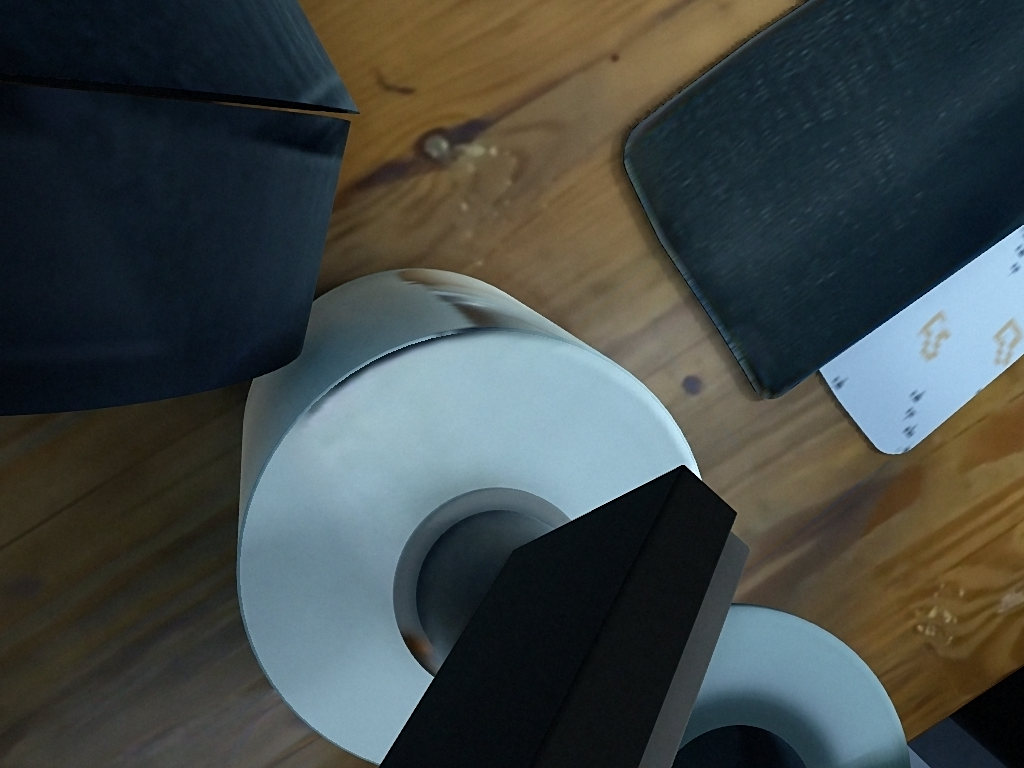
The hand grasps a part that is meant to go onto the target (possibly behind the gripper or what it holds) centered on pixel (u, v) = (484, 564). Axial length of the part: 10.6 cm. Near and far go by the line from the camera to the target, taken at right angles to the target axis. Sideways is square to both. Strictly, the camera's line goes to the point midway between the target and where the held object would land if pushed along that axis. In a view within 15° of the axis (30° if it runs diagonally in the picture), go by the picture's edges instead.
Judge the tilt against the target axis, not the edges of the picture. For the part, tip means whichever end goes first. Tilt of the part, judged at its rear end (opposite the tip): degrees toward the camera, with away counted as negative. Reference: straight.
11°
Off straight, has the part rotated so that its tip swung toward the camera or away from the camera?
Away from the camera
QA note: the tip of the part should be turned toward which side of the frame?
Right
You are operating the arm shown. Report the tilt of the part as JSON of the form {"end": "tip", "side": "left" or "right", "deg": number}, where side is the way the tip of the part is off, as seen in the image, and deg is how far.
{"end": "tip", "side": "left", "deg": 6}
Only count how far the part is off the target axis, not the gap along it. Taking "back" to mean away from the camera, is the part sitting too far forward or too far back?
too far forward
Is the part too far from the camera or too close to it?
Too close to the camera, by 6 mm.
